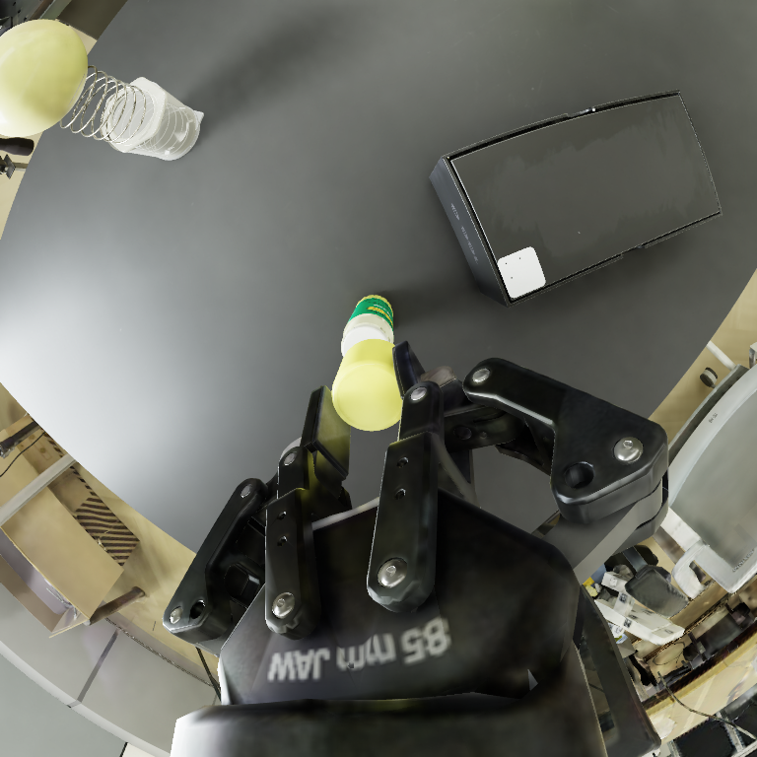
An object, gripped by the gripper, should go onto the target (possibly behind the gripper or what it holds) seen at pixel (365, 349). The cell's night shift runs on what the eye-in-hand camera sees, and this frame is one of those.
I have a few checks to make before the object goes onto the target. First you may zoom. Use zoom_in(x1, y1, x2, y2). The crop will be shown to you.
zoom_in(320, 300, 460, 440)
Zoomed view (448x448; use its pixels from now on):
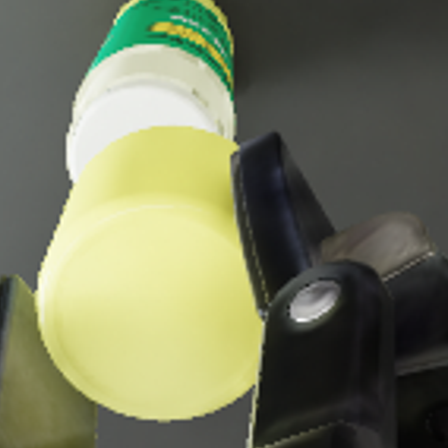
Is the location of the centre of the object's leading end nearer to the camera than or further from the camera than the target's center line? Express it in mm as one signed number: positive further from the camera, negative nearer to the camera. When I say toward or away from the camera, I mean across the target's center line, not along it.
1.3
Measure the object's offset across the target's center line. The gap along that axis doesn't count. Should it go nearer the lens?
Yes
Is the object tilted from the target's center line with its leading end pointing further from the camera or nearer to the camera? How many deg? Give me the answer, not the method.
nearer, 3 degrees
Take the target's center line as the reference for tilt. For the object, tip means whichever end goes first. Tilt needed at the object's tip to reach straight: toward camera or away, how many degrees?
Away, 3°
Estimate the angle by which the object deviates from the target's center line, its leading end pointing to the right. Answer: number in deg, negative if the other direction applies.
1
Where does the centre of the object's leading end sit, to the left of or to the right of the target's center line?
right
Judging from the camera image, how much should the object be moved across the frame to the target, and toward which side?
6.0 mm toward the left
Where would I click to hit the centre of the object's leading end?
(174, 228)
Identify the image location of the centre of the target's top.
(145, 160)
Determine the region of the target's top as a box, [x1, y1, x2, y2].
[70, 86, 220, 232]
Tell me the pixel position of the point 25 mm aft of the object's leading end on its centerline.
(161, 301)
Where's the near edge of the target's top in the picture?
(157, 86)
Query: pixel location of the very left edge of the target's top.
(69, 148)
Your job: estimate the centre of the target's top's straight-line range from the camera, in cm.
20.4 cm
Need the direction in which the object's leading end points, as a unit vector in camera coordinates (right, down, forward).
[0.05, -0.38, 0.92]
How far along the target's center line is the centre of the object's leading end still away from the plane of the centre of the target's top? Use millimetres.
28.3 mm
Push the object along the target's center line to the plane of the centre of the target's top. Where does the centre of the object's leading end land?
(180, 174)
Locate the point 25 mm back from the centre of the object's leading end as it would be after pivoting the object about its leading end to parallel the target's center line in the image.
(166, 292)
